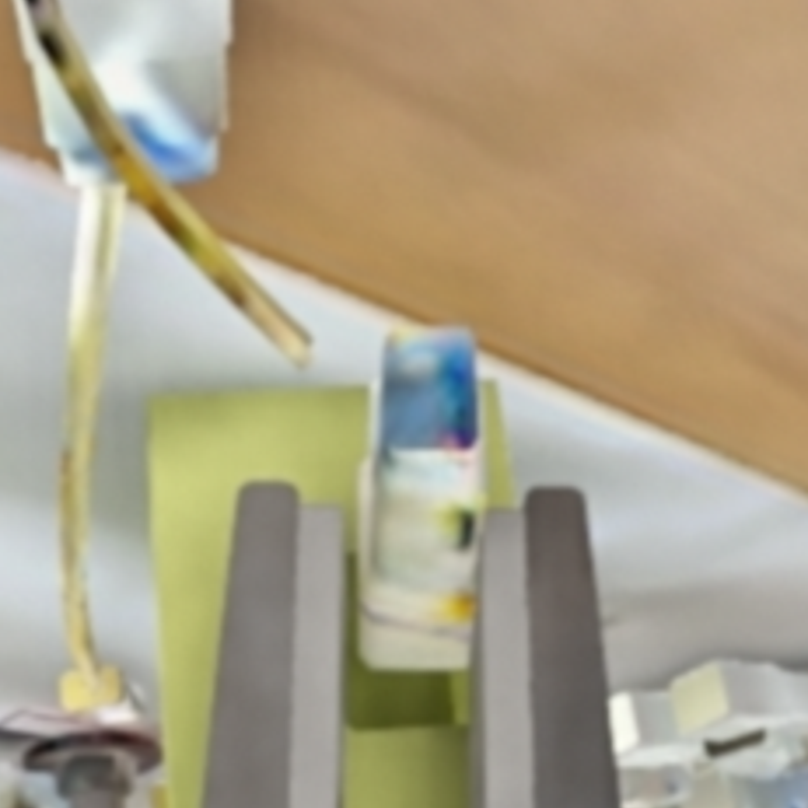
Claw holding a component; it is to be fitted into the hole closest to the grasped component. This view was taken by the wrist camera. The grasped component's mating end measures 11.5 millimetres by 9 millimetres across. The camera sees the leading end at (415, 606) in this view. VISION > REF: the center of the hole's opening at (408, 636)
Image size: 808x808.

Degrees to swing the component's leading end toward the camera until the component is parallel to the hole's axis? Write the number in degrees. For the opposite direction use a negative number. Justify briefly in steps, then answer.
If it were straight, the component would be seen about 23° from end-on
It's seen about 27° from end-on
Its rear end leans 27 - 23 = 4° away from the camera, so its leading end points toward the camera
Answer: -4
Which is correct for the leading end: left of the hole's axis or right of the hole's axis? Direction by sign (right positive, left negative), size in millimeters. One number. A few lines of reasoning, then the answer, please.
Leading end at (415, 606), hole at (408, 636)
Gap along the axis ≈ 6.8 mm
Pushed straight in, it lands at (407, 636)
Its miss has a component of 1.4 px left
Scale that way ≈ 12.04 px/mm
Offset = 1.4 / 12.04 = 0.1 mm
Answer: -0.1
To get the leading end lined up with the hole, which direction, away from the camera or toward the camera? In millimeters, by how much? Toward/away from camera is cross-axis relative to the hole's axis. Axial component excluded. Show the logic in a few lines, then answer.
Leading end at (415, 606), hole at (408, 636)
Gap along the axis ≈ 6.8 mm
Pushed straight in, it lands at (407, 636)
Its miss has a component of 0.4 px toward the camera
Scale that way ≈ 11.17 px/mm
Offset = 0.4 / 11.17 = 0.0 mm
Answer: 0.0 mm
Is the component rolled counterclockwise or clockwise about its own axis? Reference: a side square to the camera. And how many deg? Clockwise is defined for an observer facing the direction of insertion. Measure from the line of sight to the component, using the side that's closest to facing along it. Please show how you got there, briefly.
Across its leading end, its midline runs from (358, 606) to (472, 606)
Square to the camera, that would run from (359, 602) to (472, 610)
So it's rolled about 5° counterclockwise
Answer: 5° counterclockwise
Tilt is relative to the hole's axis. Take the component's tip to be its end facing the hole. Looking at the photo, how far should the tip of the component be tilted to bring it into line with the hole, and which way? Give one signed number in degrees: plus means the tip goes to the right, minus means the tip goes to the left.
-5°
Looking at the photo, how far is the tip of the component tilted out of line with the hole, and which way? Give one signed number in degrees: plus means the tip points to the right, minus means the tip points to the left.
5°
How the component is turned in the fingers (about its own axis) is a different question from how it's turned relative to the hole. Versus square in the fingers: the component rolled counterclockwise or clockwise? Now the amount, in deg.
1° counterclockwise
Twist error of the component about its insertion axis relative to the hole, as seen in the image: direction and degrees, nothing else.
clockwise 6°
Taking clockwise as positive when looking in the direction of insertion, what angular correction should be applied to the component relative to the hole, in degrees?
-6°
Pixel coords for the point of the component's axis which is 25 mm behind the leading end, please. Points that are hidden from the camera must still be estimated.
(427, 434)
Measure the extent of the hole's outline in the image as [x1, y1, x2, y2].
[319, 544, 500, 733]
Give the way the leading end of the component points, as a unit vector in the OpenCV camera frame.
[-0.06, 0.55, 0.83]
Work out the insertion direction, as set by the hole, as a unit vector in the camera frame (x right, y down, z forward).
[-0.13, 0.47, 0.87]
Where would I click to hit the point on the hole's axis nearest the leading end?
(417, 606)
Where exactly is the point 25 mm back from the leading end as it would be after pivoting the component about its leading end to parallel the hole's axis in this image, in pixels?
(453, 465)
